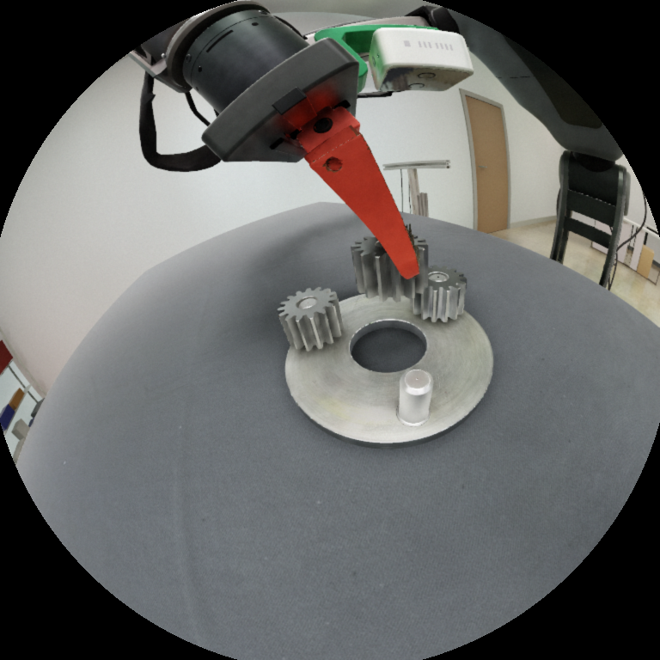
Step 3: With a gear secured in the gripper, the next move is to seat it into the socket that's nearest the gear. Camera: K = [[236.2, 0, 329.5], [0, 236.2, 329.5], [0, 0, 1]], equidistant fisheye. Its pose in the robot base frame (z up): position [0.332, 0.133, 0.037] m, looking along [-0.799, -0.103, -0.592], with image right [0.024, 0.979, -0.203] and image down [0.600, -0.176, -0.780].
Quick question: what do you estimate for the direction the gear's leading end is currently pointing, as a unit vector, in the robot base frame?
[-0.01, -0.02, -1.00]
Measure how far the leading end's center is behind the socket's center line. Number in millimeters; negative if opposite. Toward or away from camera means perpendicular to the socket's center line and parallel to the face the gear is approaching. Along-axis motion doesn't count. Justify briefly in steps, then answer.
Leading end at [392, 283], socket at [388, 342]
Gap along the axis ≈ 36.7 mm
Pushed straight in, it lands at [395, 331]
Its miss has a component of 10.4 px away from the viewer
Scale that way ≈ 0.98 px/mm
Offset = 10.4 / 0.98 = 10.6 mm
So: 10.6
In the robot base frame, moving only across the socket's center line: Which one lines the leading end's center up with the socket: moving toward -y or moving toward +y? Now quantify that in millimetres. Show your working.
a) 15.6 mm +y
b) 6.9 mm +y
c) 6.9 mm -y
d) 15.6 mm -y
Move to the right ≈ -5.0 mm, along [0.19, 0.98, 0.00]
Move away from the viewer ≈ -10.6 mm, along [-0.98, 0.19, 0.00]
y: -5.0 × 0.98 + -10.6 × 0.19 = -6.9 mm
So: c
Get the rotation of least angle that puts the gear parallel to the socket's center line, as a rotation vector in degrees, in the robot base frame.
[1, -1, 0]
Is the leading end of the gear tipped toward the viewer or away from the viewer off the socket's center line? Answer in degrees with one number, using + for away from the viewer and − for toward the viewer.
0
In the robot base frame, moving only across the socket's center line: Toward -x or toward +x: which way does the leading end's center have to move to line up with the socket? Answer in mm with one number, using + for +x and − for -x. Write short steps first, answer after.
Move to the right ≈ -5.0 mm, along [0.19, 0.98, 0.00]
Move away from the viewer ≈ -10.6 mm, along [-0.98, 0.19, 0.00]
x: -5.0 × 0.19 + -10.6 × -0.98 = 9.4 mm
So: 9.4
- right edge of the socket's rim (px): [426, 340]
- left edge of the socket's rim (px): [349, 344]
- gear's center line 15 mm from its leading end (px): [390, 260]
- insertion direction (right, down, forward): [0.20, 0.78, 0.59]
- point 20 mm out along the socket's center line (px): [386, 317]
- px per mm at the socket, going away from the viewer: 1.0
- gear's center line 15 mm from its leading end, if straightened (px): [390, 260]
